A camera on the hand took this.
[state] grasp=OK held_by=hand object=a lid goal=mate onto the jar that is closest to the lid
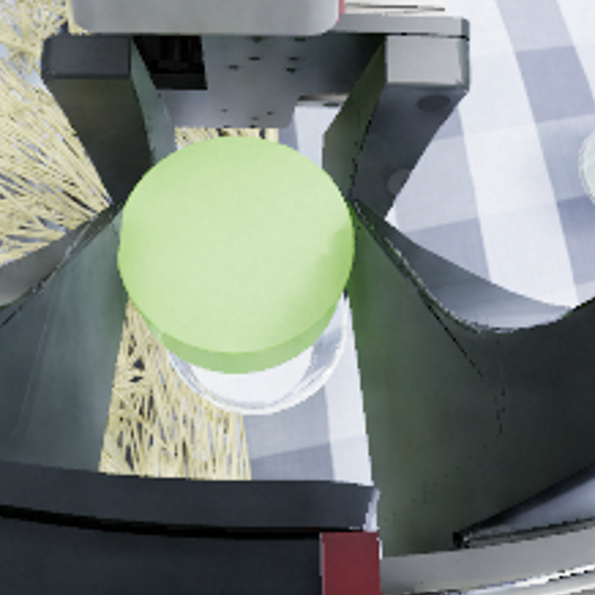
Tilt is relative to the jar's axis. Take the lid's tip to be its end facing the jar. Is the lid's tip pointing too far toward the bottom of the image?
Yes
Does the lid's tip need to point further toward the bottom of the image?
No
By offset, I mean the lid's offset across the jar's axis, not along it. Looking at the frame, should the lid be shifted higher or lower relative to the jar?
Lower
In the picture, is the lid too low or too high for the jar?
It's too high in the picture.
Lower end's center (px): [237, 272]
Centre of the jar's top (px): [254, 314]
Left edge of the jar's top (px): [161, 313]
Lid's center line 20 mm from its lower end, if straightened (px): [238, 251]
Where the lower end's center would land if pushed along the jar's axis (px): [237, 280]
